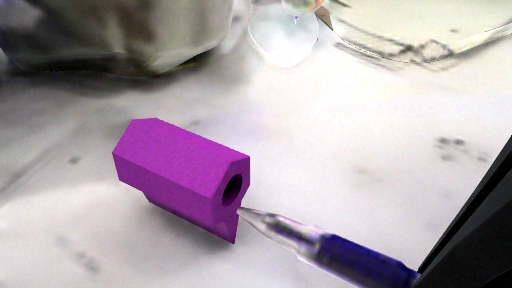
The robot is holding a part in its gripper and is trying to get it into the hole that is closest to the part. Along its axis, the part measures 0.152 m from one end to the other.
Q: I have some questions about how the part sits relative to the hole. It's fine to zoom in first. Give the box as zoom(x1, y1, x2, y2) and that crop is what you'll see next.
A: zoom(170, 78, 380, 288)
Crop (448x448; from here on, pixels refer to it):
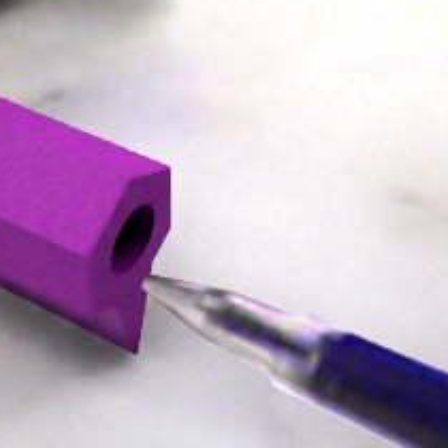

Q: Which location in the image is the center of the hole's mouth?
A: [133, 241]

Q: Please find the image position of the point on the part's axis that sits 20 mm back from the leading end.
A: [255, 332]

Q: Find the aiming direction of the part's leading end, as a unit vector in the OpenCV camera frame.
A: [-0.85, -0.33, 0.41]

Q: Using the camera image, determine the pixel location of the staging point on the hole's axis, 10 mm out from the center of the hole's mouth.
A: [184, 264]

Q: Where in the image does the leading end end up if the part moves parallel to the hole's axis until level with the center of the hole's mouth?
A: [116, 268]

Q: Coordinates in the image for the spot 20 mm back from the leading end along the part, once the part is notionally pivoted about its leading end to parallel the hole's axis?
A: [256, 333]
